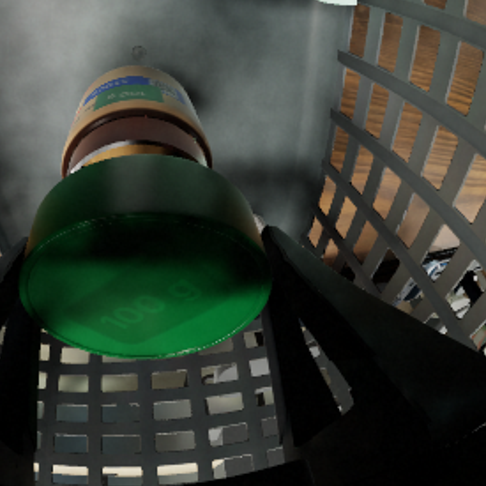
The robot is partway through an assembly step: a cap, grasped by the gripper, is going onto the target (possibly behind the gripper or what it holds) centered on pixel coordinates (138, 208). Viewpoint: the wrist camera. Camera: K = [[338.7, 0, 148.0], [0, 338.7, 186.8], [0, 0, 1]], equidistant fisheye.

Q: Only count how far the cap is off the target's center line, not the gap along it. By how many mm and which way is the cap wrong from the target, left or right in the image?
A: 1.3 mm right
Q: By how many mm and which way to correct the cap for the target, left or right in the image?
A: 1.3 mm left
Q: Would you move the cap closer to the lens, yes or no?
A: No
